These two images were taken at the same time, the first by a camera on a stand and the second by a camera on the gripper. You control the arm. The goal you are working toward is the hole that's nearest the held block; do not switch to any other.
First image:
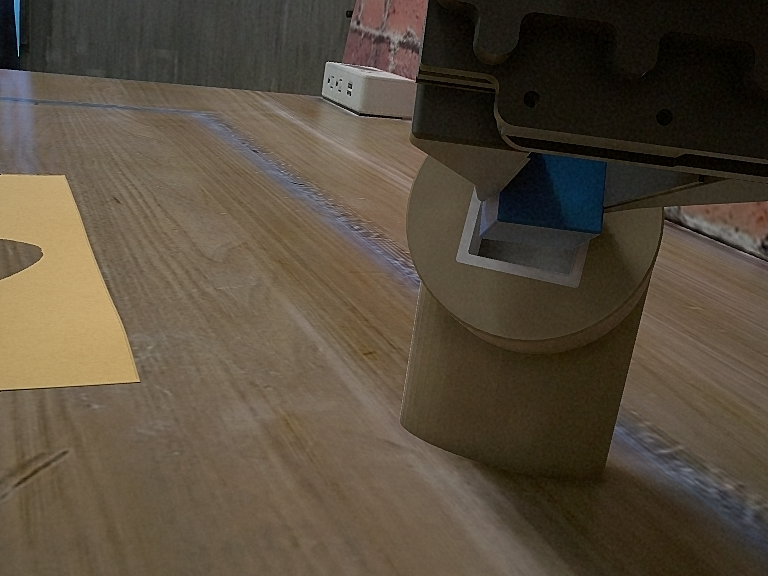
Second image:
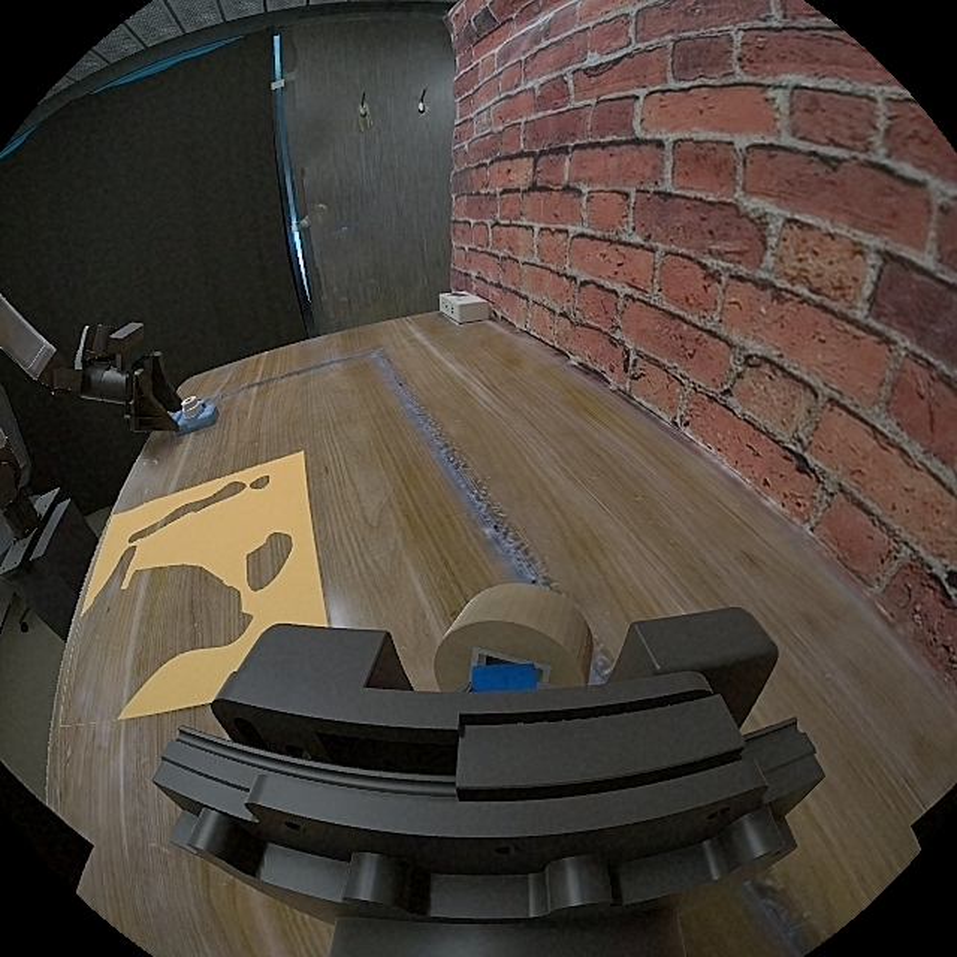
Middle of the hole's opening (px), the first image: (530, 215)
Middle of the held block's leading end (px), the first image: (530, 197)
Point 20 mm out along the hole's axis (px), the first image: (524, 194)
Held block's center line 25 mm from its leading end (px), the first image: (555, 175)
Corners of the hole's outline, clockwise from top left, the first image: (492, 156), (594, 175), (570, 276), (467, 253)
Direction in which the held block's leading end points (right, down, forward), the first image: [-0.07, 0.11, 0.99]
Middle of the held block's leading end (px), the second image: (503, 686)
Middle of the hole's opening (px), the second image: (506, 685)
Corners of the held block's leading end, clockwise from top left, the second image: (471, 665), (534, 662), (532, 704), (474, 707)
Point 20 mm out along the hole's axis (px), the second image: (492, 716)
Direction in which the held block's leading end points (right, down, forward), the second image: [0.01, -0.23, 0.97]
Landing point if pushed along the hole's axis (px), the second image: (506, 679)
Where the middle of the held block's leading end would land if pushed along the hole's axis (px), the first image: (531, 202)
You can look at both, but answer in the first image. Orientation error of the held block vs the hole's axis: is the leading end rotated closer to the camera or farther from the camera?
Farther
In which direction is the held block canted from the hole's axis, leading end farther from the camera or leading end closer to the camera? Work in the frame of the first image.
Farther
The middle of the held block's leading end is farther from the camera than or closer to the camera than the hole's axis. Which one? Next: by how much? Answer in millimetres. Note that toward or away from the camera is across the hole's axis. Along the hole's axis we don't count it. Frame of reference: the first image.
Farther, 3.2 mm
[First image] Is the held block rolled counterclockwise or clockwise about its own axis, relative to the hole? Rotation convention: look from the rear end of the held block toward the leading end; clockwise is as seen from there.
Counterclockwise
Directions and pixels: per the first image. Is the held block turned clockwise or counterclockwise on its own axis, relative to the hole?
Counterclockwise
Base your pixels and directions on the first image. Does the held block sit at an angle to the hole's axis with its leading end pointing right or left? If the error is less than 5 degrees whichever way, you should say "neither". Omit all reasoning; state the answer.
Left
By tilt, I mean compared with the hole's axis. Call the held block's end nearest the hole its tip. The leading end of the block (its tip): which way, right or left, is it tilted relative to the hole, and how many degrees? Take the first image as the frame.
Left, 16.0°
